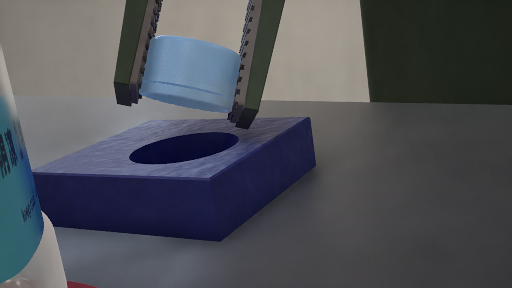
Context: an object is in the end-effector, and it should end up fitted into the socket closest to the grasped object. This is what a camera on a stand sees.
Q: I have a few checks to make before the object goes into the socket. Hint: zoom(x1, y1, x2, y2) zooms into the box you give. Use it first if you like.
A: zoom(100, 0, 300, 200)
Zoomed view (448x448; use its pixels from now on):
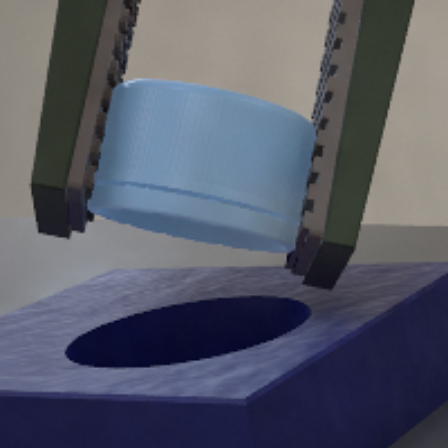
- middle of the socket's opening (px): (188, 329)
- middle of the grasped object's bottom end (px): (192, 230)
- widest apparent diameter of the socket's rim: 249 px
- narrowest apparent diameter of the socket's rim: 59 px
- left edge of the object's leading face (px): (86, 209)
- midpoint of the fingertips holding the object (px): (194, 221)
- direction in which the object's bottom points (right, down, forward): [-0.19, 0.98, -0.05]
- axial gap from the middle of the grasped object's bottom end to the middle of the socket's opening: 14.6 mm
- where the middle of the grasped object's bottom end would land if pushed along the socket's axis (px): (208, 325)
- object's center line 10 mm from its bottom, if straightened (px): (180, 164)
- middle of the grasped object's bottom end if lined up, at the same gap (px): (171, 234)

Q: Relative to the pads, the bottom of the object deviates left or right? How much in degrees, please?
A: 0°

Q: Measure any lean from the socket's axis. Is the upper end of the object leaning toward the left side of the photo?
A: No

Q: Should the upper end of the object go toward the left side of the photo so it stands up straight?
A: Yes

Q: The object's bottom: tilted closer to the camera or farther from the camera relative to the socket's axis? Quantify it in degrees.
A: 16° closer
